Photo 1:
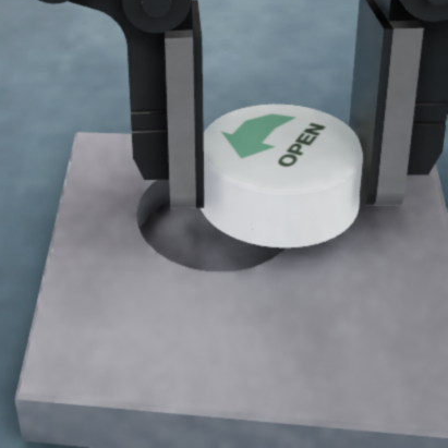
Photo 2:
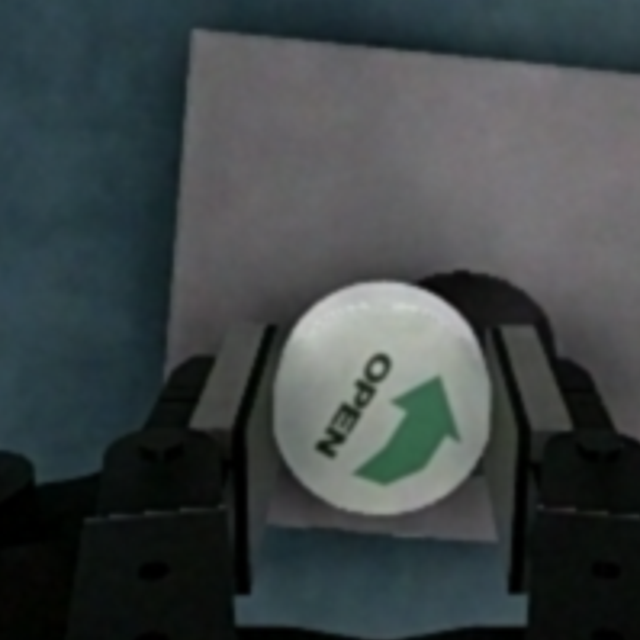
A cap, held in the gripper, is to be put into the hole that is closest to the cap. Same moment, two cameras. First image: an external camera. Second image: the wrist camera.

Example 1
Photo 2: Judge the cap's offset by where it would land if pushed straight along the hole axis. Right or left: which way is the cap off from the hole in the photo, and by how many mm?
Left, 12.5 mm
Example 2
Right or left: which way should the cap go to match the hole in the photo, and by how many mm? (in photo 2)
Right, 12.5 mm
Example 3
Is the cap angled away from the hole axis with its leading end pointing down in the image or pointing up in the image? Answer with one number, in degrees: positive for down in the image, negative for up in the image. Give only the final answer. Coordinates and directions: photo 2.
-6
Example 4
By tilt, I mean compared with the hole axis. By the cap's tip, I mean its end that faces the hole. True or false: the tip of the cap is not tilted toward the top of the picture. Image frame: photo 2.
False
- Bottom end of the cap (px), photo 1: (276, 198)
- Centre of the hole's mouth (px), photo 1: (215, 214)
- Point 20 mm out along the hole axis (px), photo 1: (217, 140)
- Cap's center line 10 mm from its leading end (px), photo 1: (279, 158)
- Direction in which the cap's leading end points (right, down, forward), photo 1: [0.10, 0.84, 0.53]
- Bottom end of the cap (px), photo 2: (382, 383)
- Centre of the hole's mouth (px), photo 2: (461, 375)
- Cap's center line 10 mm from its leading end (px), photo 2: (382, 403)
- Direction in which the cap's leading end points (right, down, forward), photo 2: [-0.04, -0.18, 0.98]
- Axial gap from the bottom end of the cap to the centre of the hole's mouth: 3.7 mm
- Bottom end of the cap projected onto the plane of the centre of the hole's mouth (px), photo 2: (382, 378)
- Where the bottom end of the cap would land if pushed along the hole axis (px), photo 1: (275, 211)
